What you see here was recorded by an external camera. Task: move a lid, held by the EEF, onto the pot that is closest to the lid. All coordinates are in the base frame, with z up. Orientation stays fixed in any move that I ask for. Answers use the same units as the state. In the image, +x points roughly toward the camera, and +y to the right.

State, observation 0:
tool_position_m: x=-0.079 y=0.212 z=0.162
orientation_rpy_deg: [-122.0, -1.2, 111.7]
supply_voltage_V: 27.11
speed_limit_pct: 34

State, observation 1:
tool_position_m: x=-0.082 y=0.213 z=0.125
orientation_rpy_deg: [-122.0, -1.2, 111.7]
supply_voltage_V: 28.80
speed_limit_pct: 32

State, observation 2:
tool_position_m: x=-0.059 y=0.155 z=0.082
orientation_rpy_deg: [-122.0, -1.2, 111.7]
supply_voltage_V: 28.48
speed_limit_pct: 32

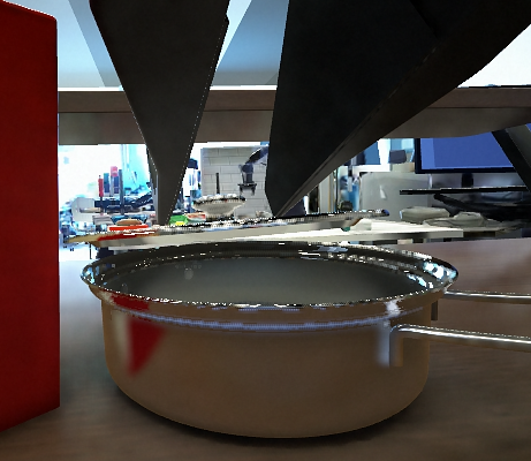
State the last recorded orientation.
[-122.0, -1.2, 111.7]

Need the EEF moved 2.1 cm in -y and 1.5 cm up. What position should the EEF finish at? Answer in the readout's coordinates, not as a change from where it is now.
x=-0.059 y=0.134 z=0.097
